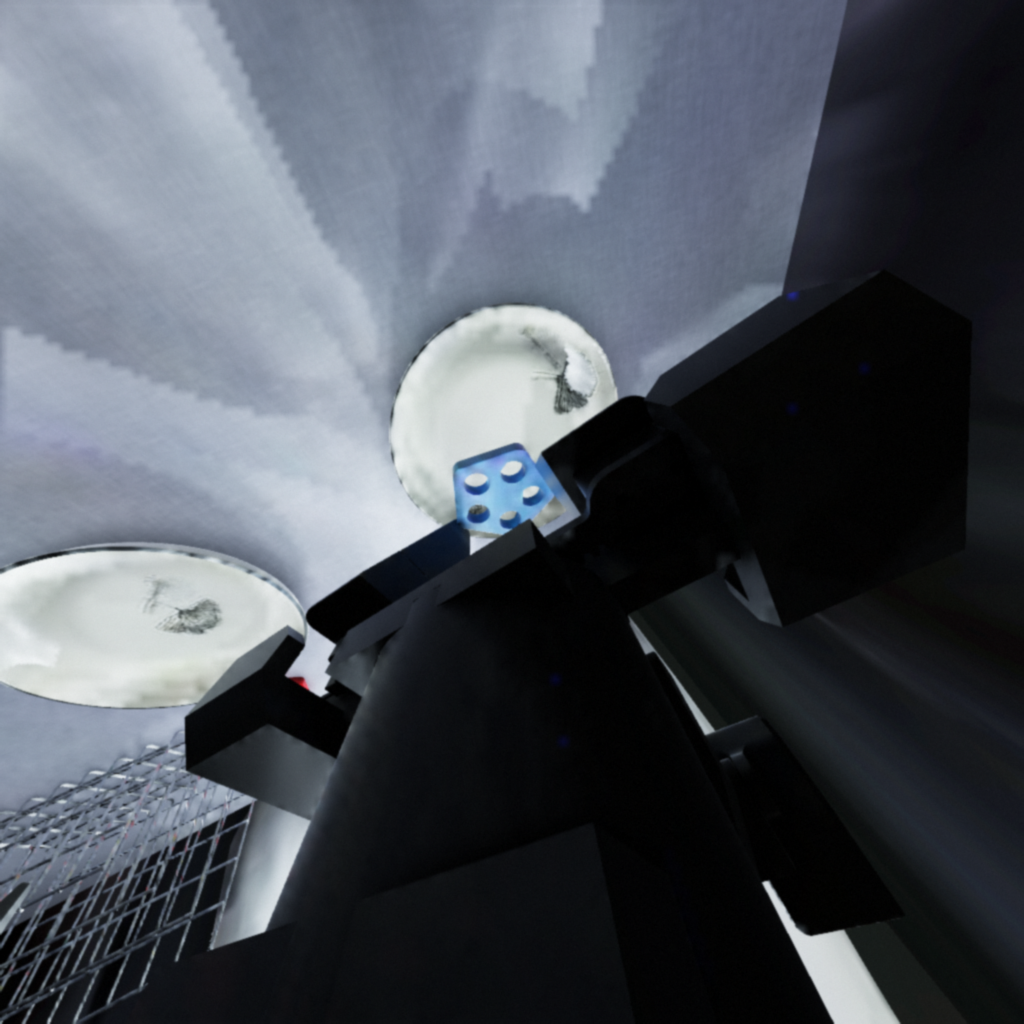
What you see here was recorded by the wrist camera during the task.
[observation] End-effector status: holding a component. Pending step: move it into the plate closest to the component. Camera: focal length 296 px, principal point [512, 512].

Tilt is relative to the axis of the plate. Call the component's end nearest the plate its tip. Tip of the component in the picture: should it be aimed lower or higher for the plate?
lower
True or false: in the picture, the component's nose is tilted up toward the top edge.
True
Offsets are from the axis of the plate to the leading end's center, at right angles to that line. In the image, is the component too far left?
Yes
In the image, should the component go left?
No
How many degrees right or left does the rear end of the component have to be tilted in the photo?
8° right.
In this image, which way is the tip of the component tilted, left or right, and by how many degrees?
Right, 8 degrees
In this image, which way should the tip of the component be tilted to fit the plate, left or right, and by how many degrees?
Left, 8 degrees
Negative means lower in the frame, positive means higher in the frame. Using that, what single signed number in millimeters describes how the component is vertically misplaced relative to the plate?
+8.0 mm
